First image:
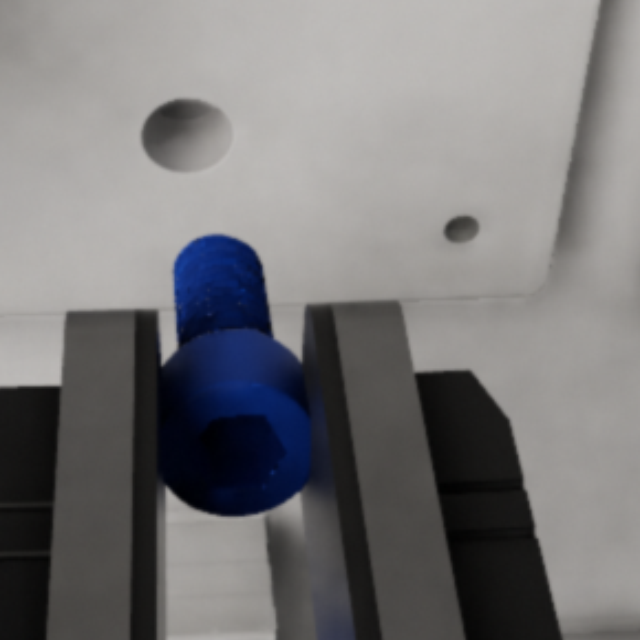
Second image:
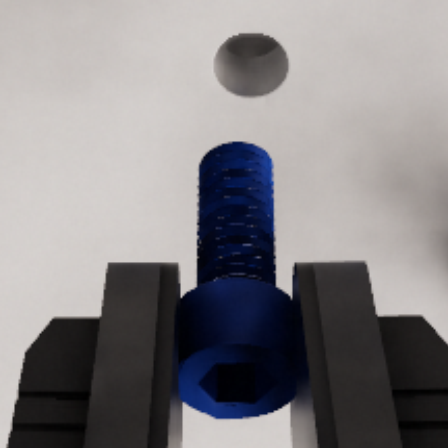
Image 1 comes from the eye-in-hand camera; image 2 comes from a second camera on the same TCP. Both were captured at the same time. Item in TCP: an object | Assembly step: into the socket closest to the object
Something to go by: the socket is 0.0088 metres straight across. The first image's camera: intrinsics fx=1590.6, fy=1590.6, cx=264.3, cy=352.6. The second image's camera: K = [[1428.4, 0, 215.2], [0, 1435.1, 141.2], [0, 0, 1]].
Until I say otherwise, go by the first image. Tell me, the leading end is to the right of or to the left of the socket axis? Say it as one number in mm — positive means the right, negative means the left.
2
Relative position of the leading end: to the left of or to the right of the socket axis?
Right
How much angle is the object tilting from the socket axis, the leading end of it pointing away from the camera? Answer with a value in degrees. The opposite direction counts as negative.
11
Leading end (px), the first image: [218, 271]
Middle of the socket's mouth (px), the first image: [187, 137]
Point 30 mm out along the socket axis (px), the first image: [202, 342]
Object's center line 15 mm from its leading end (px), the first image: [227, 359]
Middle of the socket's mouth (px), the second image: [250, 66]
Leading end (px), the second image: [235, 165]
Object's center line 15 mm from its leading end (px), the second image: [236, 274]
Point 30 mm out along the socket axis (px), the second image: [254, 218]
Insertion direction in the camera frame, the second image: [0.01, -0.56, 0.83]
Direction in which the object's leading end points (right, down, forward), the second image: [0.01, -0.72, 0.70]
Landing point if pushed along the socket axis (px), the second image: [235, 66]
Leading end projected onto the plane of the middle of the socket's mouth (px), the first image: [206, 136]
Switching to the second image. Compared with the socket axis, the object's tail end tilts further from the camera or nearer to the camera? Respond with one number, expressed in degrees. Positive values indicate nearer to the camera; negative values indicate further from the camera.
-11
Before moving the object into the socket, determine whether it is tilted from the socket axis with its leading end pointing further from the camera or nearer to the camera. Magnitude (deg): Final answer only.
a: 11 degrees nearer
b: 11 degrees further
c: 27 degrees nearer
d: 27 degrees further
a
